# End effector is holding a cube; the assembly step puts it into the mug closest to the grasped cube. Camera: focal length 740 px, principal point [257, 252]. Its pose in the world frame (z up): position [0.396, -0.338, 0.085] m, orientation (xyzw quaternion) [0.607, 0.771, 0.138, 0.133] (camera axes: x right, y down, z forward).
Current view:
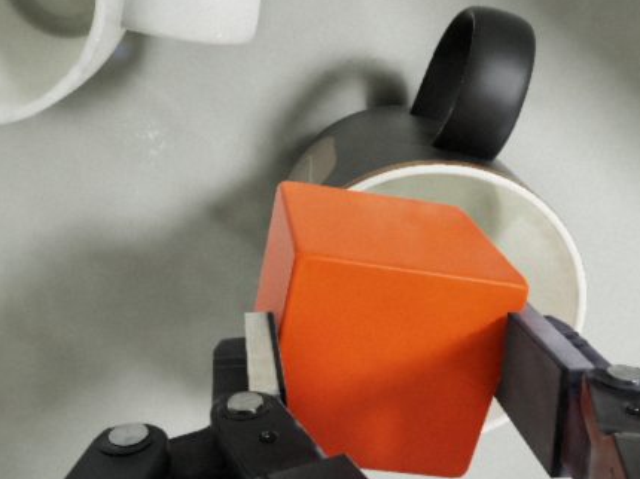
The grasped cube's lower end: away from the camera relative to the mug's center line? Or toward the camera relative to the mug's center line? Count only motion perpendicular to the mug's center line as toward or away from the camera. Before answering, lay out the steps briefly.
Leading end at [350, 278], mug at [425, 316]
Gap along the axis ≈ 8.6 mm
Pushed straight in, it lands at [347, 266]
Its miss has a component of 69.3 px toward the camera
Scale that way ≈ 3.17 px/mm
Offset = 69.3 / 3.17 = 21.9 mm
Final answer: Toward
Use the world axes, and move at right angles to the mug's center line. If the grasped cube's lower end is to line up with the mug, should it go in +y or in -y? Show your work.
Move right ≈ 16.9 mm, along [-0.52, 0.85, 0.00]
Move away from the camera ≈ 21.9 mm, along [0.85, 0.52, 0.00]
y: 16.9 × 0.85 + 21.9 × 0.52 = 25.8 mm
Final answer: +y
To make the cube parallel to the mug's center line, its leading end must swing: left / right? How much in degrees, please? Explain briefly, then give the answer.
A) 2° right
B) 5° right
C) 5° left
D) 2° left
Leading end at [350, 278]
30 mm back along its center line: [371, 331]
If it were straight, that would be at [360, 331]
The difference has a component of 10.3 px right
At about 4.31 px/mm, that's 10.3 / 4.31 = 2.4 mm
Its back end leans asin(2.4 / 30) = 5° that way, so its leading end points left
Final answer: B
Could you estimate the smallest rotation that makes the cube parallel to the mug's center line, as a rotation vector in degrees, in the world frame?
[5, 1, 0]
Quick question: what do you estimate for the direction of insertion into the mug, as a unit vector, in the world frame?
[0.00, 0.00, -1.00]
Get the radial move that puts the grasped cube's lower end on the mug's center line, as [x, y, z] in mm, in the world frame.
[9.7, 25.9, 0.0]
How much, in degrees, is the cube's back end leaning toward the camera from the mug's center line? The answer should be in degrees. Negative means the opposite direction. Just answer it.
-2
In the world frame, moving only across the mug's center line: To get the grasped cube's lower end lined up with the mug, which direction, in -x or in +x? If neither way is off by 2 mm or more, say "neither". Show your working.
Move right ≈ 16.9 mm, along [-0.52, 0.85, 0.00]
Move away from the camera ≈ 21.9 mm, along [0.85, 0.52, 0.00]
x: 16.9 × -0.52 + 21.9 × 0.85 = 9.8 mm
Final answer: +x
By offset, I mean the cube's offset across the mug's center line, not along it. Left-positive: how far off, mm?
16.9 mm
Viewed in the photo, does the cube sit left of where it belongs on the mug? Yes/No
Yes
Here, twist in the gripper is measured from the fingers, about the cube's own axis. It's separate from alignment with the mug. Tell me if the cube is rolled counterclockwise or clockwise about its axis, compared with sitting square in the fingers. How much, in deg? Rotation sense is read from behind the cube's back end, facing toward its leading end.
13° clockwise
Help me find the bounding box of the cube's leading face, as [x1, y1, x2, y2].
[246, 177, 460, 368]
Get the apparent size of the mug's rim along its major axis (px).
301
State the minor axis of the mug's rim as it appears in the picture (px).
262
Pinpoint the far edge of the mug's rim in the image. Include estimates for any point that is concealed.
[458, 435]
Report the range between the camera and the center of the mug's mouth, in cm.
21.9 cm
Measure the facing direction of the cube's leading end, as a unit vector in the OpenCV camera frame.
[-0.05, -0.38, 0.92]
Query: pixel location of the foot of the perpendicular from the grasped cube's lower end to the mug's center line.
[430, 330]
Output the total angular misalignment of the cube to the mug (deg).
5
